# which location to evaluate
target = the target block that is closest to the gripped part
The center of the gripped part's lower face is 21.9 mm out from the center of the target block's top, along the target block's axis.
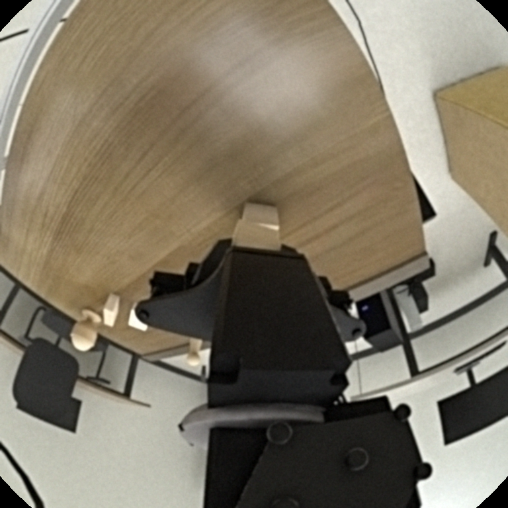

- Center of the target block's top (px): (258, 237)
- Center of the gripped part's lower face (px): (252, 239)
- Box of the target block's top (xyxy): [239, 221, 279, 251]
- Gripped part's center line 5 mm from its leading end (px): (252, 244)
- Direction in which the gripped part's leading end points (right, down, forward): [0.02, -0.69, 0.72]
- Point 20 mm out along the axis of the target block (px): (258, 254)
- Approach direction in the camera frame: [0.01, -0.71, 0.71]
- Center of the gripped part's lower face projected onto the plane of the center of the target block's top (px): (253, 220)
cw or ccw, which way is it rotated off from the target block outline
cw
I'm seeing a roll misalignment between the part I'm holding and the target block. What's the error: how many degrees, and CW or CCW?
9° CW
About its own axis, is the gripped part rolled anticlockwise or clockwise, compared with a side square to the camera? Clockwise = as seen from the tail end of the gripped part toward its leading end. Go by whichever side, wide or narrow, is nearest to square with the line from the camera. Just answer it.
Clockwise
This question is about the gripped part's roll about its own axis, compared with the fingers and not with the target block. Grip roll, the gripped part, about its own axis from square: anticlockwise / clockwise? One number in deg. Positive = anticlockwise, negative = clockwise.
-11
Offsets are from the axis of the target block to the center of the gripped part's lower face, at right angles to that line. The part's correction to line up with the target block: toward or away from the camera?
Away
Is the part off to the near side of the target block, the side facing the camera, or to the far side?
near
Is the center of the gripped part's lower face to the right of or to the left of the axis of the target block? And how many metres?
Left, 0.0044 m
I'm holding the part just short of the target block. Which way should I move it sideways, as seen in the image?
Right.
